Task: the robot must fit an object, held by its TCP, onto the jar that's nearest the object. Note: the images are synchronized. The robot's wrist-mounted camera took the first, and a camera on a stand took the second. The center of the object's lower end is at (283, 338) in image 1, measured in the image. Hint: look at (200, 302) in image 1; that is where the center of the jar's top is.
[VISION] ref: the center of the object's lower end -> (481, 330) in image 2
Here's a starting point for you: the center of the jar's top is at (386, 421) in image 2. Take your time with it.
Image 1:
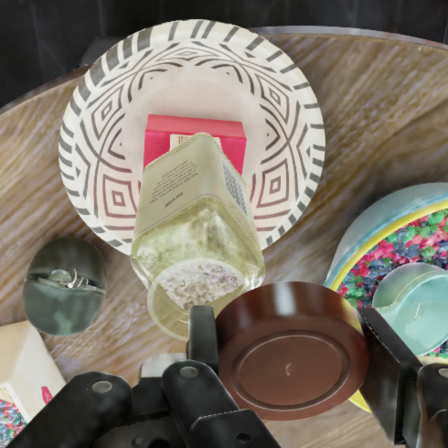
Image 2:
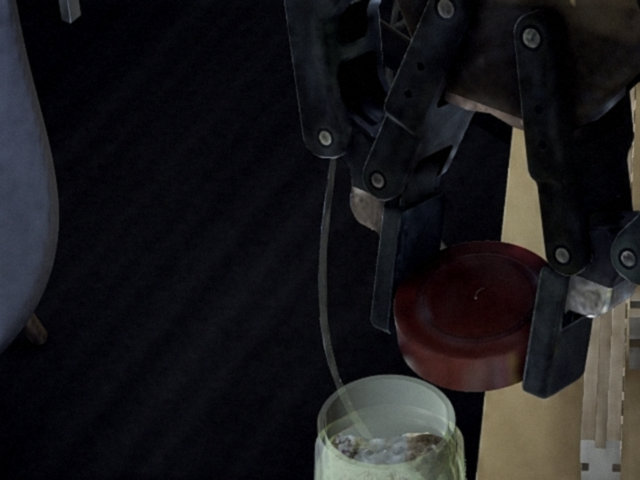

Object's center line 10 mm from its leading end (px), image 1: (289, 365)
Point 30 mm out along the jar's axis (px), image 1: (203, 363)
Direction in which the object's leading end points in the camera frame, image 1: [-0.03, -0.54, 0.84]
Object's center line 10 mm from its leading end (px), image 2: (478, 304)
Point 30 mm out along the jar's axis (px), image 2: (381, 340)
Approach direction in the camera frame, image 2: [0.06, 0.77, 0.63]
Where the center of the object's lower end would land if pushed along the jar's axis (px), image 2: (484, 423)
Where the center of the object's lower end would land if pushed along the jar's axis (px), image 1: (267, 271)
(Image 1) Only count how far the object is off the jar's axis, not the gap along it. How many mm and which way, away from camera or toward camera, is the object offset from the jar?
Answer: 9.9 mm toward the camera.
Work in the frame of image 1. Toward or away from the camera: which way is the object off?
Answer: Toward the camera
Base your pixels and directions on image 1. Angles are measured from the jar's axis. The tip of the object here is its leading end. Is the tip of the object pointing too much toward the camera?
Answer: Yes
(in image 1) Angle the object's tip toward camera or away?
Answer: away
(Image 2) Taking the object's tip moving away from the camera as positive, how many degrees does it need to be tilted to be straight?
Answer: -4°
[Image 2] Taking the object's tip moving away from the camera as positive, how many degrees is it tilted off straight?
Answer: 4°
